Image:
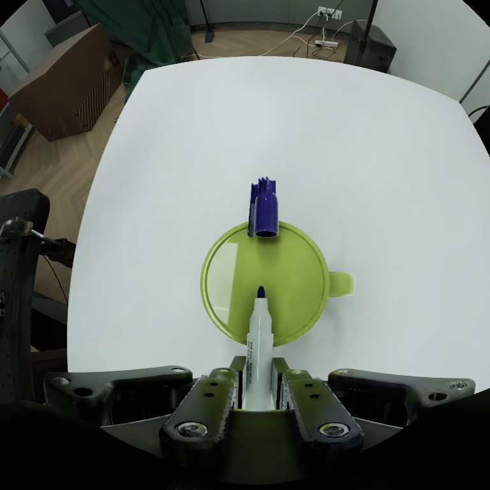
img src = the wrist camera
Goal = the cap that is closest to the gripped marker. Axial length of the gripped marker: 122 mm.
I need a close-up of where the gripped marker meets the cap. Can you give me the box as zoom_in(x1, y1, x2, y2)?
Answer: zoom_in(200, 220, 340, 360)
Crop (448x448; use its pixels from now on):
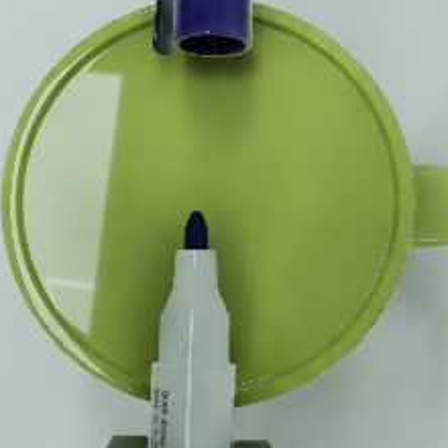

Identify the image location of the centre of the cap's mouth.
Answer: (212, 45)

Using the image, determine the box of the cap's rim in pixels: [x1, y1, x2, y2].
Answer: [178, 34, 245, 55]

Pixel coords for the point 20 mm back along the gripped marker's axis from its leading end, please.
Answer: (194, 318)

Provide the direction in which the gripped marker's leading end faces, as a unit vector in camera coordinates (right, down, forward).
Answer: [0.03, -0.96, 0.28]

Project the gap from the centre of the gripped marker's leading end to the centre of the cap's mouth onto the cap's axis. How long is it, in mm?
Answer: 32 mm

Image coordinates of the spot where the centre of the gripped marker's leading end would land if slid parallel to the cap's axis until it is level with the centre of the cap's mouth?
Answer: (203, 45)

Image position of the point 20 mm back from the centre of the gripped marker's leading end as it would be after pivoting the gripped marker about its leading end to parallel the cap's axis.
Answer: (191, 318)

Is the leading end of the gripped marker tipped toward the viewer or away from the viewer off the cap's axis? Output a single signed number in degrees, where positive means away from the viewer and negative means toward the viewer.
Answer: 1

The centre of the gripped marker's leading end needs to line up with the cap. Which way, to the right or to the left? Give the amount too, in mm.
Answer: Right, 2 mm

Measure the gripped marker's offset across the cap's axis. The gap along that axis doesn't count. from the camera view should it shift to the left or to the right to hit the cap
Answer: to the right
